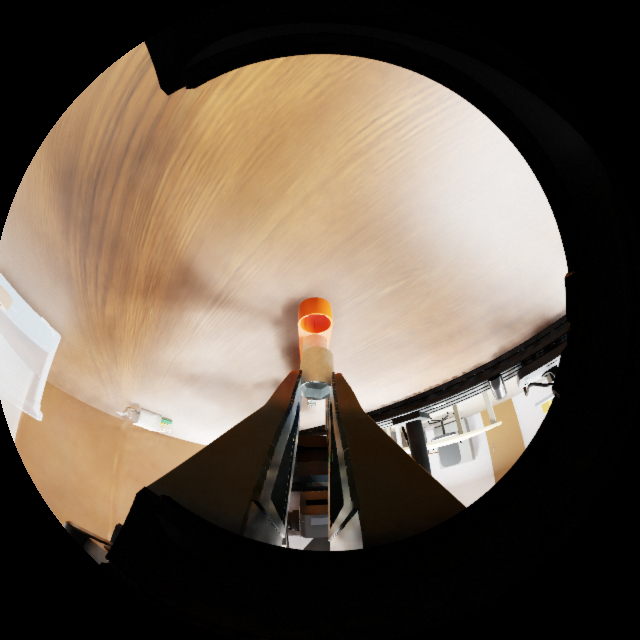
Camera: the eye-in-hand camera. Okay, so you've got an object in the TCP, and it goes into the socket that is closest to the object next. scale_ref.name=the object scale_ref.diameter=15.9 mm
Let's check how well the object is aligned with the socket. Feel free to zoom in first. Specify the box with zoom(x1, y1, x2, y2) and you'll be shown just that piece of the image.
zoom(260, 270, 410, 420)
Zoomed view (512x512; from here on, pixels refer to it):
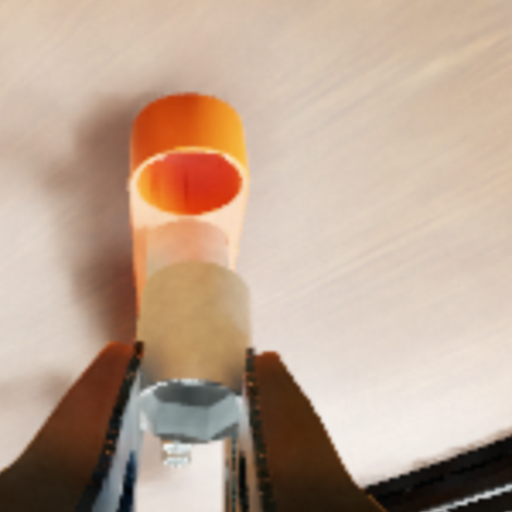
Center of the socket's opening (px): (189,184)
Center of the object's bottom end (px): (196,297)
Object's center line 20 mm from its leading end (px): (191,410)
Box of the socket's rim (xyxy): [138, 152, 241, 214]
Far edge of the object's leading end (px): (196,332)
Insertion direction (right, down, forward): [-0.04, -0.78, 0.63]
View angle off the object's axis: 47°
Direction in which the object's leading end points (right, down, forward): [0.02, -0.61, 0.79]
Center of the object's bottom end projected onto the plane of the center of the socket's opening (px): (192,198)
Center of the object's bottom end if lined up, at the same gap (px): (193,285)
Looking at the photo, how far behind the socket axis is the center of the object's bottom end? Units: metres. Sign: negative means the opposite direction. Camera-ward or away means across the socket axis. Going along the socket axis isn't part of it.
0.0034
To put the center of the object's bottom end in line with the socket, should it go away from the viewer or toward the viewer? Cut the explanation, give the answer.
Toward
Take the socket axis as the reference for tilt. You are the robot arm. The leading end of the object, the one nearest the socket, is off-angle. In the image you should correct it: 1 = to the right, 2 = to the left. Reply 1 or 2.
2
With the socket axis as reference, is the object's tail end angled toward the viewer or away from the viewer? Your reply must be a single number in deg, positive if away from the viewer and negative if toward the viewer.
-14
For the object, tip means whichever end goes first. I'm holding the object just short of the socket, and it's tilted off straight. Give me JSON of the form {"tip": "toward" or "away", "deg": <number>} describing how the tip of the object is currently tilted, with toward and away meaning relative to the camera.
{"tip": "away", "deg": 14}
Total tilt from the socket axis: 14°
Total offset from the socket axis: 0.0035 m
